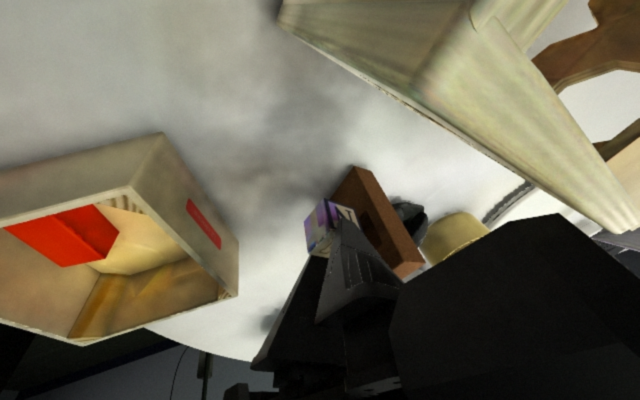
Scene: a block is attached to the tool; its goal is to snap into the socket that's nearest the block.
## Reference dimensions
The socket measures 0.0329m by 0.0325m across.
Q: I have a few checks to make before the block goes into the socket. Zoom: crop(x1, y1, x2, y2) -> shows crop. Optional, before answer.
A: crop(280, 180, 400, 300)
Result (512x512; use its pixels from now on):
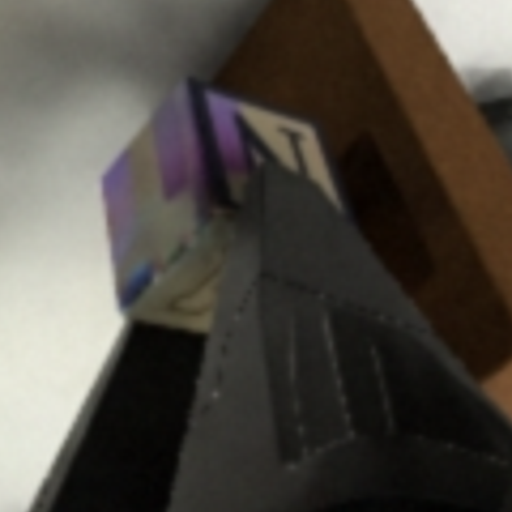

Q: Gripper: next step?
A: Swing the block's tail end 6° down in the image, pivoting on its leading end. Move the block 1.2 mm down in the image and 4.0 mm farther from the camera. Then push it straight in.
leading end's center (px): x=293, y=231
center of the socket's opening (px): x=347, y=245
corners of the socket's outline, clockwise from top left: x=368, y=125, x=437, y=270, x=327, y=367, x=276, y=226
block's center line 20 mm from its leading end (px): x=201, y=207
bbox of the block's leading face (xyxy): [230, 119, 372, 347]
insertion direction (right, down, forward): [0.86, 0.18, 0.48]
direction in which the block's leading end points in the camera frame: [0.84, 0.28, 0.47]
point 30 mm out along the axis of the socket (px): x=215, y=228
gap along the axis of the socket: 16.2 mm
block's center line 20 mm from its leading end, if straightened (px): x=198, y=219
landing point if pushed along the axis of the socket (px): x=362, y=241
